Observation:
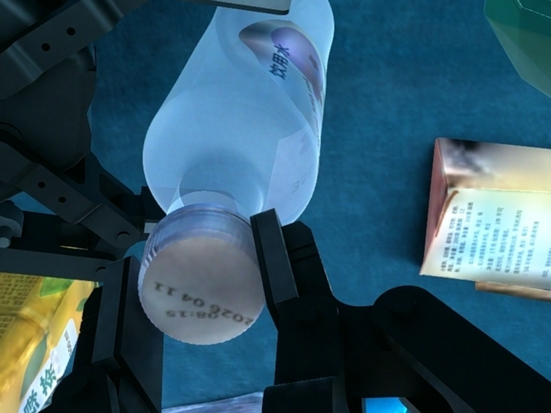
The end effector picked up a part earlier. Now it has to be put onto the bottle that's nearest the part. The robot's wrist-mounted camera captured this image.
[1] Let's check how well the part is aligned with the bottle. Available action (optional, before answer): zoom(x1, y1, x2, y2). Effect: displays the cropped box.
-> zoom(100, 150, 300, 350)
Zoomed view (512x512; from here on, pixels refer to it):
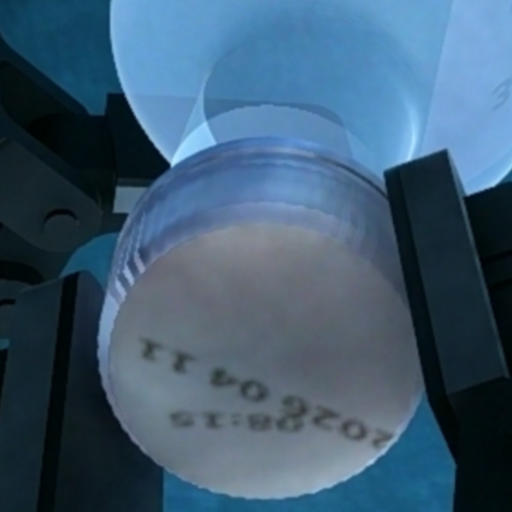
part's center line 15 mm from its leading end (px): (264,348)
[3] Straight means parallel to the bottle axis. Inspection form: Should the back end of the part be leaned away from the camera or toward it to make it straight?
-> The back end should be leaned 15° away from the camera.
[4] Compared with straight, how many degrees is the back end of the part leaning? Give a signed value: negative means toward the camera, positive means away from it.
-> -15°
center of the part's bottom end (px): (271,283)
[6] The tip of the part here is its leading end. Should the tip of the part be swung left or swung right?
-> It should be swung right.
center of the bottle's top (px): (280,204)
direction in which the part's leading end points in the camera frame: [-0.06, -0.34, 0.94]
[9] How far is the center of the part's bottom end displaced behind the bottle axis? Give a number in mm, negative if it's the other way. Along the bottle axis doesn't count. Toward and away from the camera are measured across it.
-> +4
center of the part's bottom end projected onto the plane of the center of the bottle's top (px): (286,235)
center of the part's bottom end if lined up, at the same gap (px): (264,251)
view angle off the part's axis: 25°
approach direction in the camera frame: [0.11, -0.53, 0.84]
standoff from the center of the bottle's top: 9 mm
